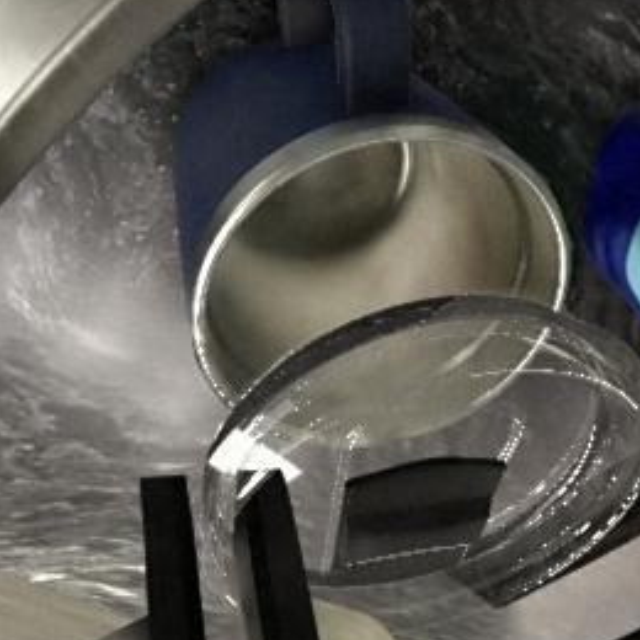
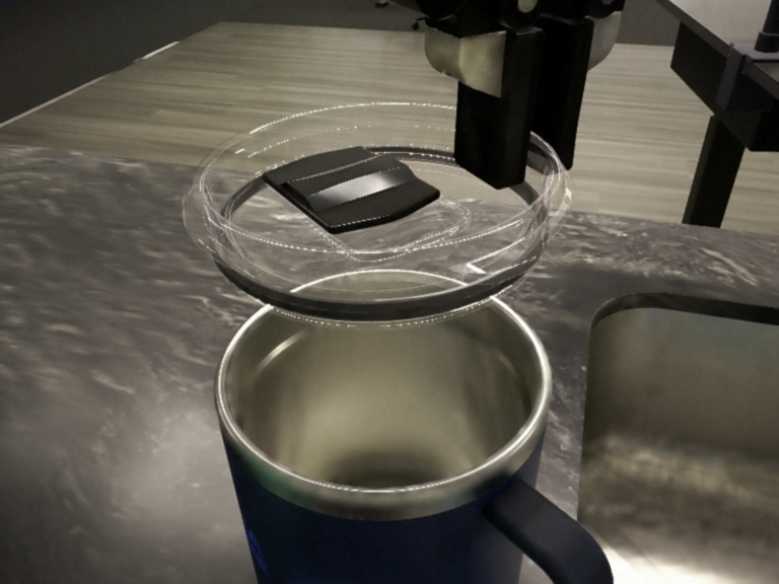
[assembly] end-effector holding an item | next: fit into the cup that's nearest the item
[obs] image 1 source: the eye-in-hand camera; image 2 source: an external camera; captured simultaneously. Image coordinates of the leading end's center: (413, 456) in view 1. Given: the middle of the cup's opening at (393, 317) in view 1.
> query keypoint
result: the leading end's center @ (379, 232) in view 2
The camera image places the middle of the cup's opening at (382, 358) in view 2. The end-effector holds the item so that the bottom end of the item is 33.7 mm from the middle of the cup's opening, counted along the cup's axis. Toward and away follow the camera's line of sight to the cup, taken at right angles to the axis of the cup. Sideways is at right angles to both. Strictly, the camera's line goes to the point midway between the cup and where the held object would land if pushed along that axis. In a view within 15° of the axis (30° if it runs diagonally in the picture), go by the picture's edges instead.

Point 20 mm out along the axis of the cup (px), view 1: (423, 377)
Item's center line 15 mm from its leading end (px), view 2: (377, 176)
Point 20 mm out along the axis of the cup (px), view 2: (380, 298)
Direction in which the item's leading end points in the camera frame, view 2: [0.04, 0.82, 0.57]
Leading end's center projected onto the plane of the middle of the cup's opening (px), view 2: (382, 336)
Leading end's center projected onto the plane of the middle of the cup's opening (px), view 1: (368, 345)
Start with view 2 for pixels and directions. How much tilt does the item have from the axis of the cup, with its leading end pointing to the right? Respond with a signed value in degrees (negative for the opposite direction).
1
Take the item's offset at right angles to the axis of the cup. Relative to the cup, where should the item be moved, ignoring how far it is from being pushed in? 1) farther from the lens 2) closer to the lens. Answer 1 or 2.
2
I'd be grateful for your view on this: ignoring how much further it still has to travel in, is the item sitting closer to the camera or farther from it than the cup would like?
farther
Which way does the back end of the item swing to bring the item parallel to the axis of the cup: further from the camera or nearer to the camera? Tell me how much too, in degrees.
Nearer, 1°
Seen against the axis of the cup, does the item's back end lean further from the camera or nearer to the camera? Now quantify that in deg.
Further, 1°
